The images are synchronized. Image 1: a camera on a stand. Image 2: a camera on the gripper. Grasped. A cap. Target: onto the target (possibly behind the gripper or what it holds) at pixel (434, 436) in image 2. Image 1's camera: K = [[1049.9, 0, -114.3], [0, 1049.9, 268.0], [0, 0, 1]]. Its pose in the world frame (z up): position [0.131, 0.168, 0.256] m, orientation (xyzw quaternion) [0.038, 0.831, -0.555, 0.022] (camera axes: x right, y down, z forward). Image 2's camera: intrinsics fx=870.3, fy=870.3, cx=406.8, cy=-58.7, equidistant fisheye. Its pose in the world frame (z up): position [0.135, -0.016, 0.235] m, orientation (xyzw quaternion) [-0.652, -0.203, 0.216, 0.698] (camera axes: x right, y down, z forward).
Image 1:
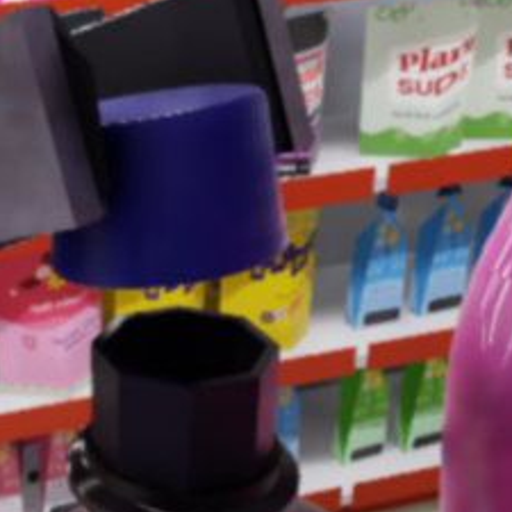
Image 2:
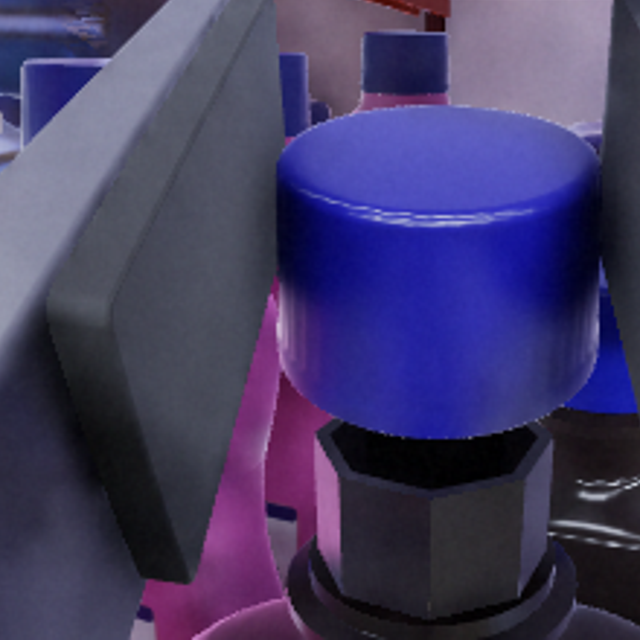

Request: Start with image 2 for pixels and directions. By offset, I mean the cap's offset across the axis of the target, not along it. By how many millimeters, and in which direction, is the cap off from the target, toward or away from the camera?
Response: 3 mm toward the camera

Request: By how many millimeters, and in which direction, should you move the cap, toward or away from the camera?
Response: 3 mm away from the camera

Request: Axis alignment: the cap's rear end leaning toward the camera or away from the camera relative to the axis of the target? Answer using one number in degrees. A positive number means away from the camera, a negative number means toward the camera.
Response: -11

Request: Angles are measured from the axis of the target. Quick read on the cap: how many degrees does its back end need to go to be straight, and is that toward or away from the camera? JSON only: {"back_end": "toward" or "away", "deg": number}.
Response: {"back_end": "away", "deg": 11}

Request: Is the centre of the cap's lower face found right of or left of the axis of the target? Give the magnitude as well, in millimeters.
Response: 0 mm

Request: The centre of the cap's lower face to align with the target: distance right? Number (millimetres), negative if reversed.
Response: 0
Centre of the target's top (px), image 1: (184, 344)
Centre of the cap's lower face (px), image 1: (167, 254)
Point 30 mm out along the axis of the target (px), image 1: (192, 114)
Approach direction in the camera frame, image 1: [0.08, 0.92, 0.38]
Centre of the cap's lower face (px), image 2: (438, 343)
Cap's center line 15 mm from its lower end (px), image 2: (439, 194)
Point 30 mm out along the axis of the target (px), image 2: (436, 140)
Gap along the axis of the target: 12 mm
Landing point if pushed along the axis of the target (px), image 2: (436, 451)
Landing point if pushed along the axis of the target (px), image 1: (165, 337)

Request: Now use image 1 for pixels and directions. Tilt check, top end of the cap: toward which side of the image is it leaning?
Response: Left

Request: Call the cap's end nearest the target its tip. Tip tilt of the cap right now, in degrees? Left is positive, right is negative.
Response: -8°

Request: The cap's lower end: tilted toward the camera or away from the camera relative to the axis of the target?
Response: Toward
